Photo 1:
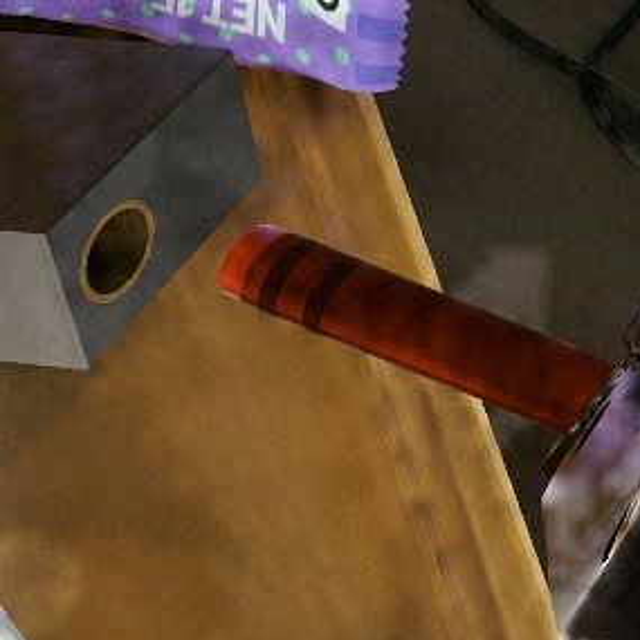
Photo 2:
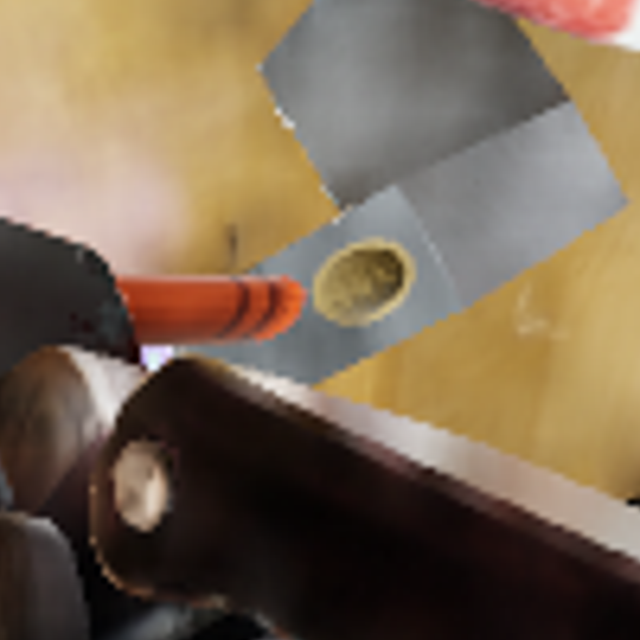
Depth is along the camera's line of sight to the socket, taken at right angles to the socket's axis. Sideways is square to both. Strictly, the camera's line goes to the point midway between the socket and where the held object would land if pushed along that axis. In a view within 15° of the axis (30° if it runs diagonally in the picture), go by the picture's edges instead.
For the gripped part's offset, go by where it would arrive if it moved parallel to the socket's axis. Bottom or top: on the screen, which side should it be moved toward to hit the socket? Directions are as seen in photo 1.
bottom

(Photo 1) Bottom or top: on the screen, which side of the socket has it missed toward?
top

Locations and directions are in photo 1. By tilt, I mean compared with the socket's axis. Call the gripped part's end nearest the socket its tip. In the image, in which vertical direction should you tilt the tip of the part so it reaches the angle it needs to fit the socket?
Down

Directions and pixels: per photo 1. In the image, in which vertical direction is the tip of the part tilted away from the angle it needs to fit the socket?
Up

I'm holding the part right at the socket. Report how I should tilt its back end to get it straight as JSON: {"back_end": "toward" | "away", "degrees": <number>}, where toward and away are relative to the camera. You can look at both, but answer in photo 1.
{"back_end": "toward", "degrees": 4}

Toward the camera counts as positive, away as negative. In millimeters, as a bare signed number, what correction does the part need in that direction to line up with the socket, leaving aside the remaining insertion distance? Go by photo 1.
5.5

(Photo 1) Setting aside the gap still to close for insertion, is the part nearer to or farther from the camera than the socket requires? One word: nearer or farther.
farther
